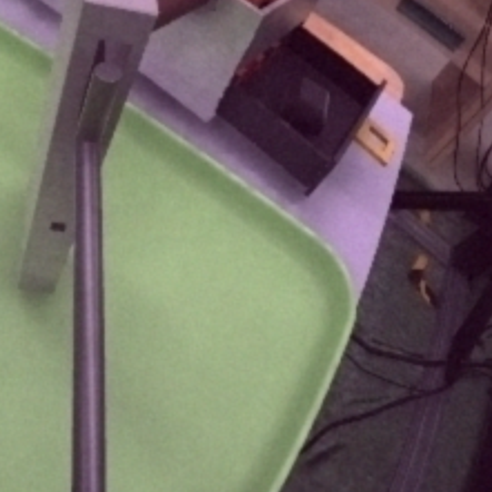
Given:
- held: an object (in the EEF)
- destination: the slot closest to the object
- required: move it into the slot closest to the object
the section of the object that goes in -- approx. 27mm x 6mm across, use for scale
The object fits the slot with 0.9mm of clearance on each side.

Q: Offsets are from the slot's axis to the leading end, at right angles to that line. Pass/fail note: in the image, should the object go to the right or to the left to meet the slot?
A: To the right
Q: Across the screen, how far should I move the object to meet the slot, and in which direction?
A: 1.5 mm to the right
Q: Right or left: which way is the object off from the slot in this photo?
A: It's off to the left.
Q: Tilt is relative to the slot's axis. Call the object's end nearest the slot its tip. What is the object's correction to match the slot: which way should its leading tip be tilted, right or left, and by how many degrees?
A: Right, 2 degrees
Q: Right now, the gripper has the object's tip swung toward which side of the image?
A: Left
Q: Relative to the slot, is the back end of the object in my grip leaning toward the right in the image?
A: Yes
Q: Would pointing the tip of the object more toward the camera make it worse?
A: Yes
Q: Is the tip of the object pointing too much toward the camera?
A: Yes
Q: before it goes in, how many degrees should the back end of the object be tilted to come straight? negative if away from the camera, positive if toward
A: +3°
